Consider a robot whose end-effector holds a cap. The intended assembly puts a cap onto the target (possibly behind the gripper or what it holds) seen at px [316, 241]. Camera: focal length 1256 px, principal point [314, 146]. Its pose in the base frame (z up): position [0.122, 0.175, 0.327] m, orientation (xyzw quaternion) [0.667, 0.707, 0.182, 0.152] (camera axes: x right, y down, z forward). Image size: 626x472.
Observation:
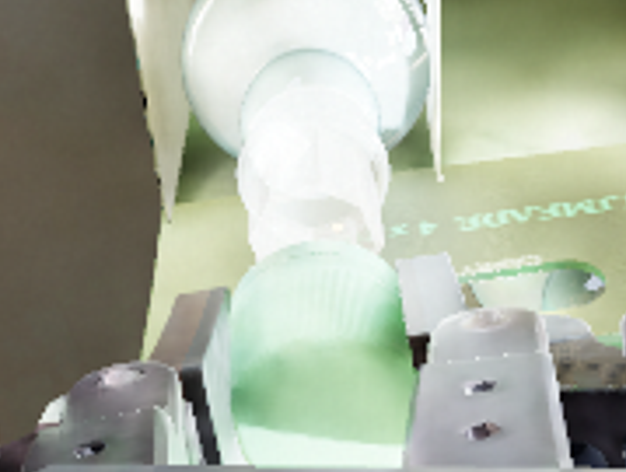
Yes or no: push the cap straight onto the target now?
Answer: Yes. It's lined up and straight, so guide it straight on.
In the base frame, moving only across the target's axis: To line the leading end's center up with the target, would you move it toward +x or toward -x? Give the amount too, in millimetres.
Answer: -x, 0.1 mm
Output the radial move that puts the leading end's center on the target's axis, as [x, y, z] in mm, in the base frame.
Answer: [-0.1, 0.1, 0.0]
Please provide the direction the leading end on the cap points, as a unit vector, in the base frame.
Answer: [0.00, -0.02, -1.00]
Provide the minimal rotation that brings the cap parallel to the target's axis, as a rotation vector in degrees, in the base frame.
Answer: [1, 0, 0]
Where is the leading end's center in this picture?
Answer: [319, 315]
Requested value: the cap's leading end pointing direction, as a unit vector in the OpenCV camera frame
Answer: [-0.05, -0.46, 0.89]
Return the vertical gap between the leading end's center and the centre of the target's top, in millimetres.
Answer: 19.1 mm
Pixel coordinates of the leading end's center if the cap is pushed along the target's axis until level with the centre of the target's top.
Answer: [315, 242]
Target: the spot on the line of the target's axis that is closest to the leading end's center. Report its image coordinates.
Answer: [320, 314]
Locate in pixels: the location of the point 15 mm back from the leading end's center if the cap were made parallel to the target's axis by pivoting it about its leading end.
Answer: [322, 382]
